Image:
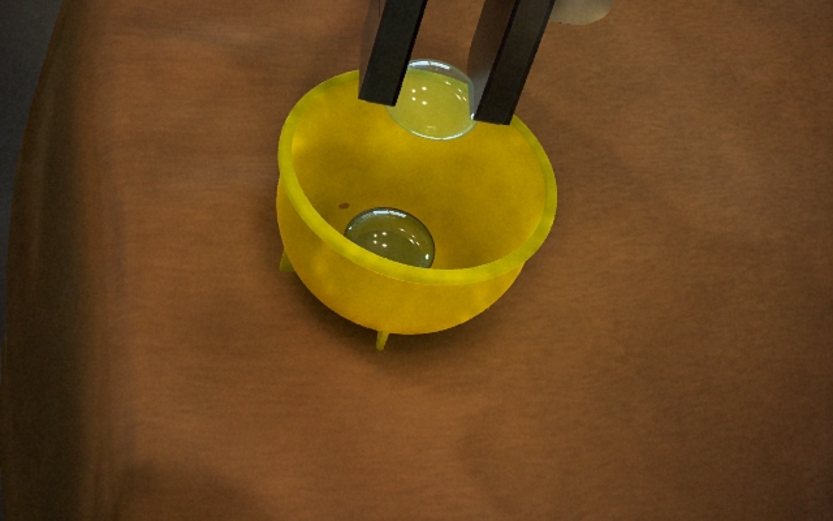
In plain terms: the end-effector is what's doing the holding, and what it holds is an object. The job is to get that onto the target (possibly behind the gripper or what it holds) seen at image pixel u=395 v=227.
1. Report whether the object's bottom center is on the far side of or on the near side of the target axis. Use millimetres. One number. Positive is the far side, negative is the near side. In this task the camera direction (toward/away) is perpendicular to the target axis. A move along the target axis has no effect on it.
1.4

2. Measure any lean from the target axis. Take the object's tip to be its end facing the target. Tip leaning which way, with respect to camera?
Away from the camera.

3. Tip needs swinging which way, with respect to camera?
Toward the camera.
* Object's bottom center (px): (428, 108)
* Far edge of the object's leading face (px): (440, 76)
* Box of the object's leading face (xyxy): [381, 72, 476, 145]
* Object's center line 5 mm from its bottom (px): (435, 91)
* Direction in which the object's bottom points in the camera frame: [-0.25, 0.60, 0.76]
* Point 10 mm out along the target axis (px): (406, 197)
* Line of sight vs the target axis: 43°

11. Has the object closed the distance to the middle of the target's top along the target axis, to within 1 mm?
No
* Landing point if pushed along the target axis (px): (390, 220)
